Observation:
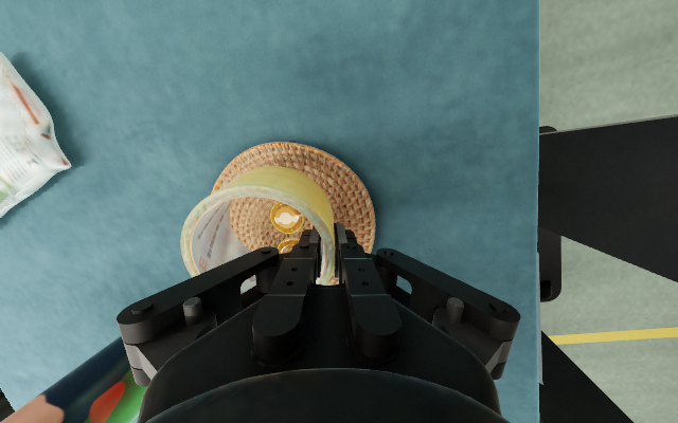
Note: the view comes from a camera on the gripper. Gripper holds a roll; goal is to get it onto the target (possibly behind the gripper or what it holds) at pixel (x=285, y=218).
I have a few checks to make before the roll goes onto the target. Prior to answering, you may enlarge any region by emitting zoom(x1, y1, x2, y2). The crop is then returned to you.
zoom(210, 140, 370, 300)
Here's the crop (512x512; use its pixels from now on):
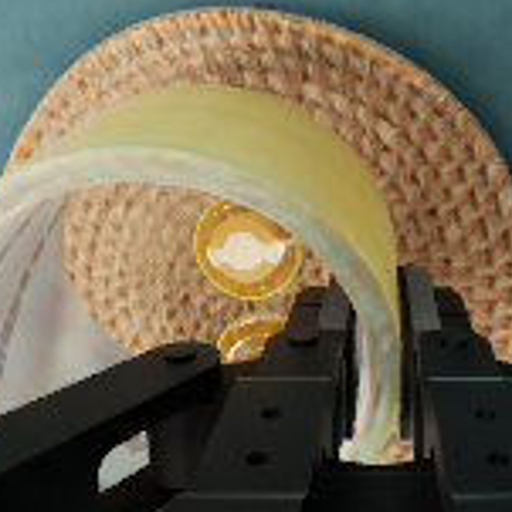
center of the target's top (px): (242, 250)
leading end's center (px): (220, 258)
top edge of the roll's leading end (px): (201, 83)
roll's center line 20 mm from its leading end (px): (202, 295)
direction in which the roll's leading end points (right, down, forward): [-0.05, -0.39, 0.92]
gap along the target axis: 10.7 mm
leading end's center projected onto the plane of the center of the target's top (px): (236, 247)

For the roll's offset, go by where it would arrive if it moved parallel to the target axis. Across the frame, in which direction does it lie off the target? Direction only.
left

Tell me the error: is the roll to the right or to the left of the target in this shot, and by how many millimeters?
To the left, 1.9 millimeters

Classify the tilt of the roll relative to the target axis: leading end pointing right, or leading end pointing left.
left

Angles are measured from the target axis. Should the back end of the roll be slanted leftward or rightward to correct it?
It should be slanted leftward.

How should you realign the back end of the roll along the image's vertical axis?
Tilt it up

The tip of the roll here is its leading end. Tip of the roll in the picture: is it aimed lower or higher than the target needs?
higher
